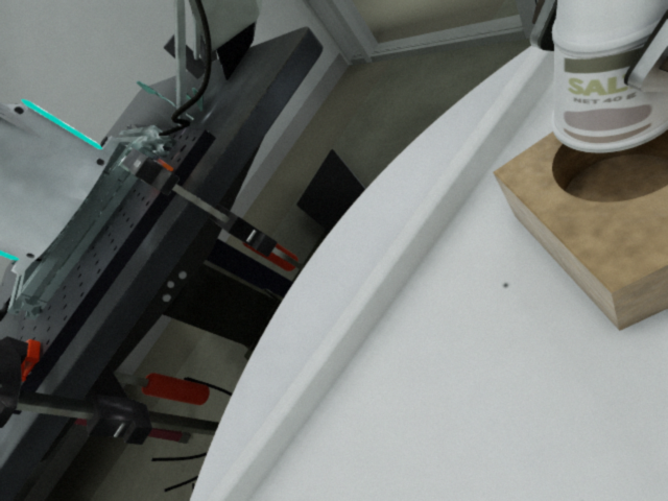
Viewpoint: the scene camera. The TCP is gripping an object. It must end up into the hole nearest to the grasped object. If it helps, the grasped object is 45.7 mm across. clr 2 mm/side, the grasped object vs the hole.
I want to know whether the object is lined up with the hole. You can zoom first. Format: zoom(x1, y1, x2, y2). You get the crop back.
zoom(348, 0, 668, 320)
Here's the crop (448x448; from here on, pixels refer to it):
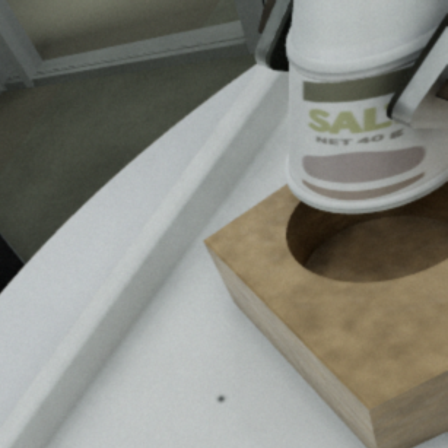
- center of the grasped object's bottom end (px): (370, 155)
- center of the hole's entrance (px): (376, 217)
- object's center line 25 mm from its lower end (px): (372, 90)
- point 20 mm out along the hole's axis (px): (370, 173)
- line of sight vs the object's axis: 43°
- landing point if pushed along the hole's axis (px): (373, 183)
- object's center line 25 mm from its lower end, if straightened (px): (363, 91)
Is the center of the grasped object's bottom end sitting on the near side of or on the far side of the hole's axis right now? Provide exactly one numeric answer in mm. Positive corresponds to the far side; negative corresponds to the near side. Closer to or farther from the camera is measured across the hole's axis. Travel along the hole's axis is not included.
14.6
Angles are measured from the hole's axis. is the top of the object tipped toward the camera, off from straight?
yes
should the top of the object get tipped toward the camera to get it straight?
no
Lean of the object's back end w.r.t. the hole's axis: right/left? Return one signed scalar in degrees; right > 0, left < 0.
5
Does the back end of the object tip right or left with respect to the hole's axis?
right
